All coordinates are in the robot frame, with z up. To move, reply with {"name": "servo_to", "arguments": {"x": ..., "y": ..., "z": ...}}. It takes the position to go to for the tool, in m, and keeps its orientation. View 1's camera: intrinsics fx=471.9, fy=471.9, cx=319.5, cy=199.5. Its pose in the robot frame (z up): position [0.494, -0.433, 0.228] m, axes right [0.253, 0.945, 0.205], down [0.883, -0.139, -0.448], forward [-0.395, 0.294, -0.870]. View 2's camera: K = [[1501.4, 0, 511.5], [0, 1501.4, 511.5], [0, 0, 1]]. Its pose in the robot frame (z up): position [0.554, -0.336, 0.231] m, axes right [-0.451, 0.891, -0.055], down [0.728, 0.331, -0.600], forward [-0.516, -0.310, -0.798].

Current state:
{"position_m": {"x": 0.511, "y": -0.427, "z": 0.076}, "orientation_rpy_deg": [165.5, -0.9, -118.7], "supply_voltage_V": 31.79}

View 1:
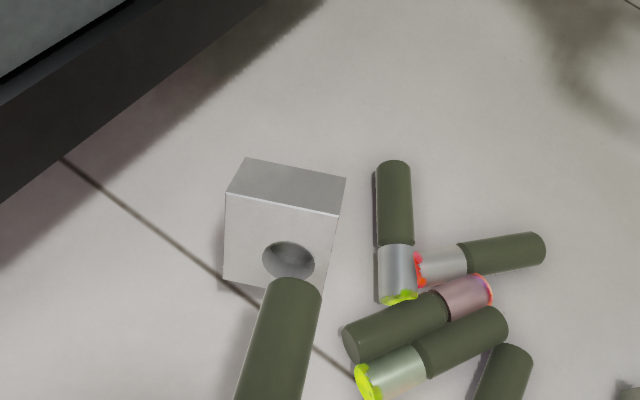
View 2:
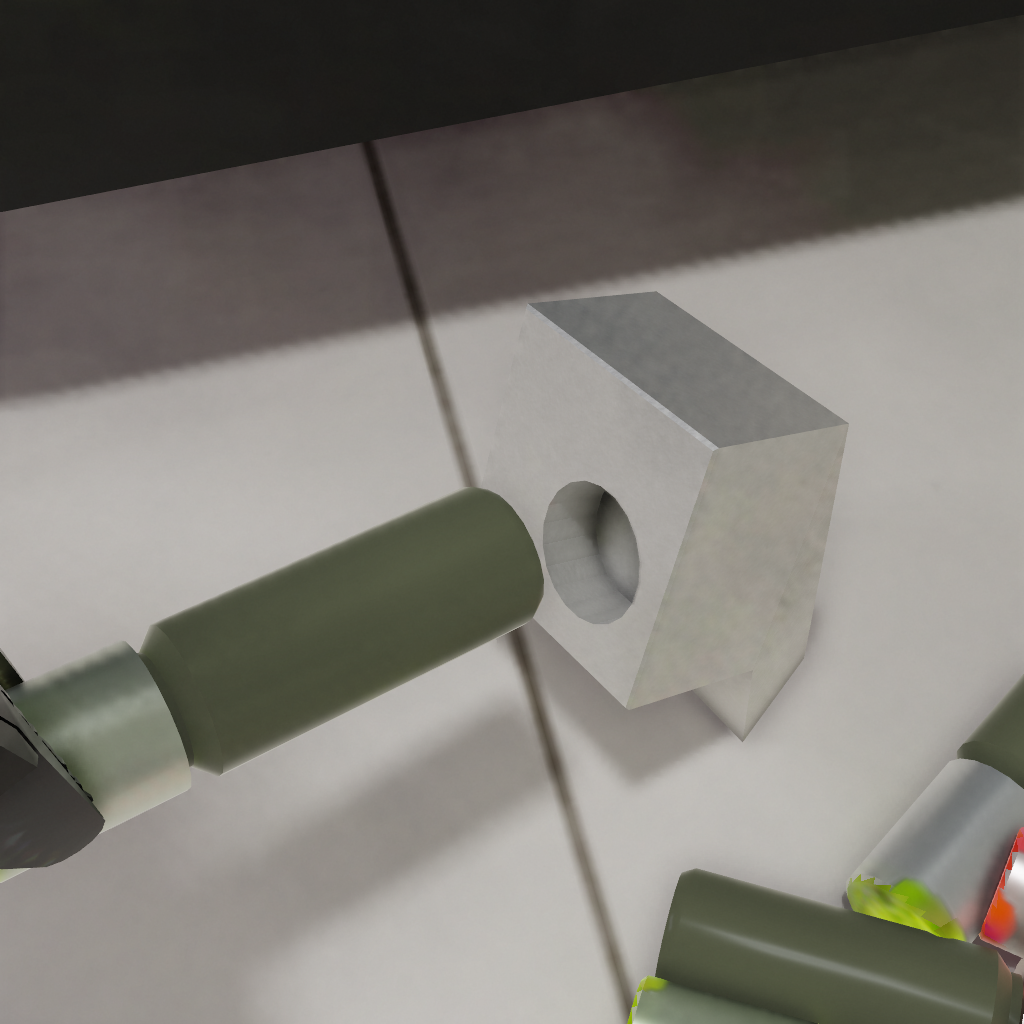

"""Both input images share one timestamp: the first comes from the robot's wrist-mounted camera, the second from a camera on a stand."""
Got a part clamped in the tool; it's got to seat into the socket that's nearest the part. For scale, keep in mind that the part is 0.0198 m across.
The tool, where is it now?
{"x": 0.511, "y": -0.427, "z": 0.076}
